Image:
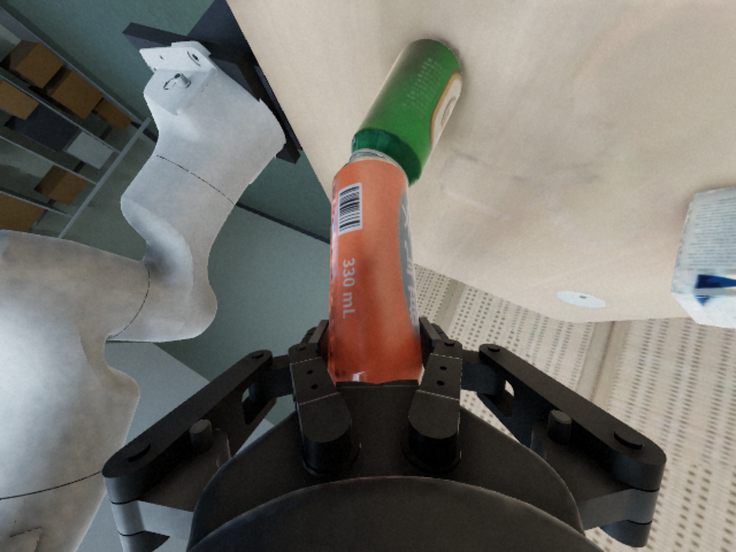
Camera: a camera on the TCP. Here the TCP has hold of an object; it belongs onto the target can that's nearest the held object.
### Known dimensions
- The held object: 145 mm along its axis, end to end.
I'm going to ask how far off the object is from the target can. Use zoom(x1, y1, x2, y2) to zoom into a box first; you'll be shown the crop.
zoom(80, 0, 510, 430)
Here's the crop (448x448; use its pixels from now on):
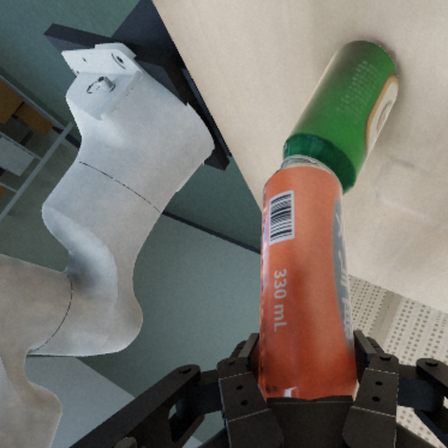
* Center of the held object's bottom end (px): [301, 187]
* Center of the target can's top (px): [310, 185]
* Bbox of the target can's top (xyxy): [279, 157, 341, 206]
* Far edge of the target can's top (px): [302, 199]
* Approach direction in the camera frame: [0.43, -0.89, 0.17]
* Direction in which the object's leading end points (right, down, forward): [-0.02, -0.96, 0.27]
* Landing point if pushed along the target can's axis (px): [310, 171]
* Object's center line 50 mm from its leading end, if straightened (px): [271, 245]

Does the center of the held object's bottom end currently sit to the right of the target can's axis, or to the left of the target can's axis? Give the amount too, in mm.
Left, 5 mm

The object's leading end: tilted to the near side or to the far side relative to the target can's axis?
Far side

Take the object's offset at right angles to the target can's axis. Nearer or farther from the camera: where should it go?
farther

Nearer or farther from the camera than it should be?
nearer
